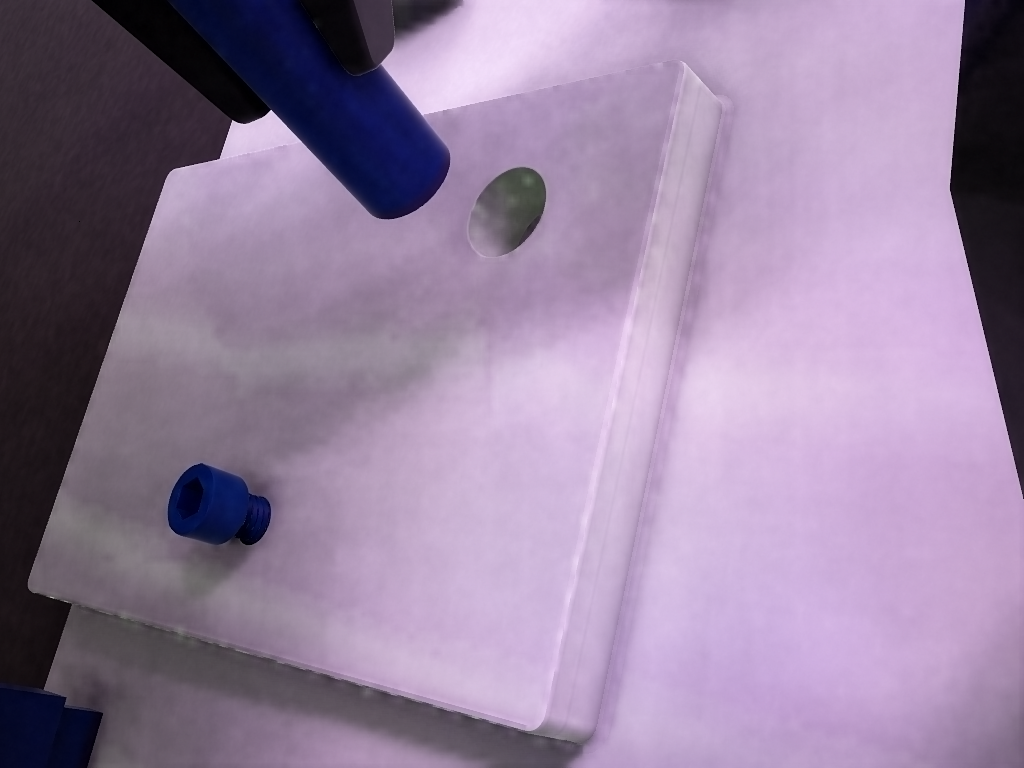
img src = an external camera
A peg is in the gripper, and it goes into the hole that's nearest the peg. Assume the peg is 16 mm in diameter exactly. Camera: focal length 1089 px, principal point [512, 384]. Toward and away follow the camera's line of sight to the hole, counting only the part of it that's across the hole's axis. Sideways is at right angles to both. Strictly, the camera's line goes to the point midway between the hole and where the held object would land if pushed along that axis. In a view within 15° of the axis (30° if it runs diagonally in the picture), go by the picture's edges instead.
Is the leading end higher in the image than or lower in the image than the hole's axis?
lower

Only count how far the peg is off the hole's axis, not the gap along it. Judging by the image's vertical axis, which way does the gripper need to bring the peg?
Up

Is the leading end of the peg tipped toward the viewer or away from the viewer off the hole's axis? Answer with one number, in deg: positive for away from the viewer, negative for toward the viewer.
2

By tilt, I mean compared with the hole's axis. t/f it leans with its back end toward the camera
true

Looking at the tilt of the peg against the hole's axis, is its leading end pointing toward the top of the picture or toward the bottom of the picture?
down

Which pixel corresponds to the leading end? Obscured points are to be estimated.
[408, 179]

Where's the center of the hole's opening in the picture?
[505, 211]

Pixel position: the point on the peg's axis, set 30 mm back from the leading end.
[289, 43]

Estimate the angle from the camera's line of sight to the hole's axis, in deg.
50 deg

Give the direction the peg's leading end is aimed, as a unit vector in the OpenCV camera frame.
[0.47, 0.48, 0.74]

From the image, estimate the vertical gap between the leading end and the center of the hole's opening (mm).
21 mm

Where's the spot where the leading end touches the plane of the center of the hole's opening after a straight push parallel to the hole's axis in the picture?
[493, 238]

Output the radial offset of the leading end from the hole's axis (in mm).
5 mm
